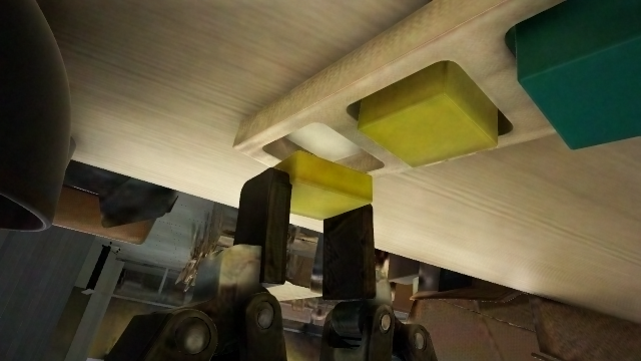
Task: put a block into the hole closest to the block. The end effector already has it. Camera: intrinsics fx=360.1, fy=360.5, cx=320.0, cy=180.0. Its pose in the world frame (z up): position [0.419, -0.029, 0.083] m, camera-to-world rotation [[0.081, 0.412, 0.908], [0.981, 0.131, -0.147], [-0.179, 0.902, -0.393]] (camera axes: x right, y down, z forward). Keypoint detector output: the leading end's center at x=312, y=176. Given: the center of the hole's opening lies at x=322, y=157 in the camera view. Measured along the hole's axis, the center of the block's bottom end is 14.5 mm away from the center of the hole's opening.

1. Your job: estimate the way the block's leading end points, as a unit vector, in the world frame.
[-0.03, -0.13, -0.99]
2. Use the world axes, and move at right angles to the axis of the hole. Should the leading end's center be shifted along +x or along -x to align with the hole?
+x
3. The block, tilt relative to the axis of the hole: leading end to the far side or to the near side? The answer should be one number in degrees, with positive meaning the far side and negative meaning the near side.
0
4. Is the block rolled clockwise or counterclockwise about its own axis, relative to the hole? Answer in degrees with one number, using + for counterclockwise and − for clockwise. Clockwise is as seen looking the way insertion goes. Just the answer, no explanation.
6
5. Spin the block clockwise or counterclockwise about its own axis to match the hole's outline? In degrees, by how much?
Clockwise, 6°
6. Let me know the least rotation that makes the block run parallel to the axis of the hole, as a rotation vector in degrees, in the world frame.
[8, -2, 0]
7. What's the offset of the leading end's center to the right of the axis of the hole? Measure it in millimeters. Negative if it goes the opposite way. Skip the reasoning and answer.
-2.3
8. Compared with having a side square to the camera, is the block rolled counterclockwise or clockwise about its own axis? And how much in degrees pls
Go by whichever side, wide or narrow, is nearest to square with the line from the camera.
Clockwise, 33°
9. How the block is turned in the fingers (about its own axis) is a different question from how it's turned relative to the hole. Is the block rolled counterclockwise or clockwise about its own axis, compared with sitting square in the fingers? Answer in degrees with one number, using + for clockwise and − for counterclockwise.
-5
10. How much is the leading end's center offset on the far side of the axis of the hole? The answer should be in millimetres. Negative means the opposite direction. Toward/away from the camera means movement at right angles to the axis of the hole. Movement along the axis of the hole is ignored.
-11.6
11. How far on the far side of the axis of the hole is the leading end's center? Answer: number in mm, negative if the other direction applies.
-11.6
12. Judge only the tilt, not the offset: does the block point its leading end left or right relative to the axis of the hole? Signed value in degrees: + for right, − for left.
-8
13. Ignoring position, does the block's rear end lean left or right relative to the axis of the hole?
Right
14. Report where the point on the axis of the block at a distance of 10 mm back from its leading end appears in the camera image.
x=310, y=201
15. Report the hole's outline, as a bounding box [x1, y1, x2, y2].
[258, 120, 388, 183]
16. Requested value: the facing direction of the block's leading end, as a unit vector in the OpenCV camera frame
[0.04, -0.92, 0.38]
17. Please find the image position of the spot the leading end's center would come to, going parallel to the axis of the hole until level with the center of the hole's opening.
x=319, y=143
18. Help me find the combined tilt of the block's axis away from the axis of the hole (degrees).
8°
